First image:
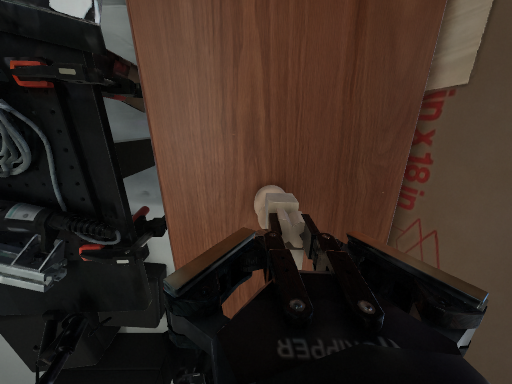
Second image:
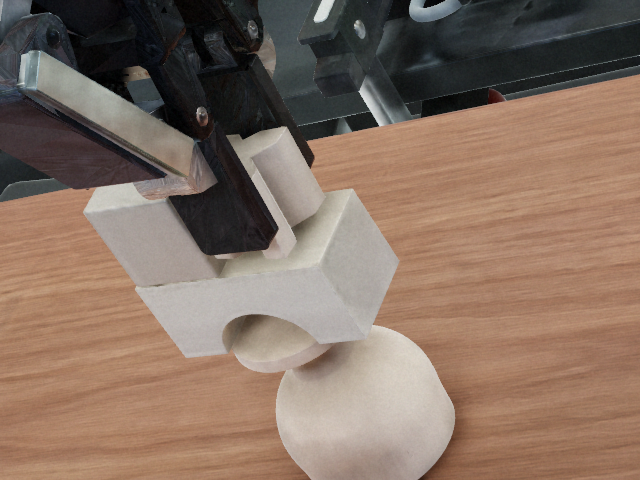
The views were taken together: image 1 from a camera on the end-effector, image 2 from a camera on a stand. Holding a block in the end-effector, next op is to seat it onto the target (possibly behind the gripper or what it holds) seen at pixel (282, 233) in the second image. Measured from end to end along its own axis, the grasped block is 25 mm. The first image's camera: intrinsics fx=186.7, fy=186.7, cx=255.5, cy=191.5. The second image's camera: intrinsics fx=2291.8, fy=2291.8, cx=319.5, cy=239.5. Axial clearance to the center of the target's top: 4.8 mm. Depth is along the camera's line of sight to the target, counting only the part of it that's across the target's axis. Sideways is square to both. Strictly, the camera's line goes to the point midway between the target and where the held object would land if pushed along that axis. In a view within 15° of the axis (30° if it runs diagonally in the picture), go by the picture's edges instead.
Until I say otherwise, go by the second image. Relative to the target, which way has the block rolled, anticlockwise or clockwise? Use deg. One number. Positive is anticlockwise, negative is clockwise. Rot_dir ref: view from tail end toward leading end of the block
-6
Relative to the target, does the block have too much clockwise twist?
Yes.
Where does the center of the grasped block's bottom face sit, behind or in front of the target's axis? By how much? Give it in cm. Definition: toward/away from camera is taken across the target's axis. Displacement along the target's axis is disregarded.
In front, 0.2 cm
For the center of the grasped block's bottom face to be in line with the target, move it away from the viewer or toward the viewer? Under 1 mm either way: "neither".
Away
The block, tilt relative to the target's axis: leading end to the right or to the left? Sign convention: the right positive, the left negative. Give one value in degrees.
-3
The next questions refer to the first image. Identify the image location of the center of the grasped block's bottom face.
(286, 221)
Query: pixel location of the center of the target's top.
(282, 218)
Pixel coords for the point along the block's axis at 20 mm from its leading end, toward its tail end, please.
(289, 231)
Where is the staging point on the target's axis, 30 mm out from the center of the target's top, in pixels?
(288, 235)
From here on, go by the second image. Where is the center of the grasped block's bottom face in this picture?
(270, 228)
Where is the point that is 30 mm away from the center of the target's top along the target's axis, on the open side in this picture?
(227, 151)
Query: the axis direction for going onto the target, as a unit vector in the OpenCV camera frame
[0.46, 0.70, 0.55]
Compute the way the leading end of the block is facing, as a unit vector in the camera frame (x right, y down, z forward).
[0.41, 0.73, 0.54]
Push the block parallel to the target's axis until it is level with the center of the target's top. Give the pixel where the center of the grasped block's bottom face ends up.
(279, 240)
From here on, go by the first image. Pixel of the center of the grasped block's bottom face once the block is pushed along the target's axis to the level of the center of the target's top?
(285, 218)
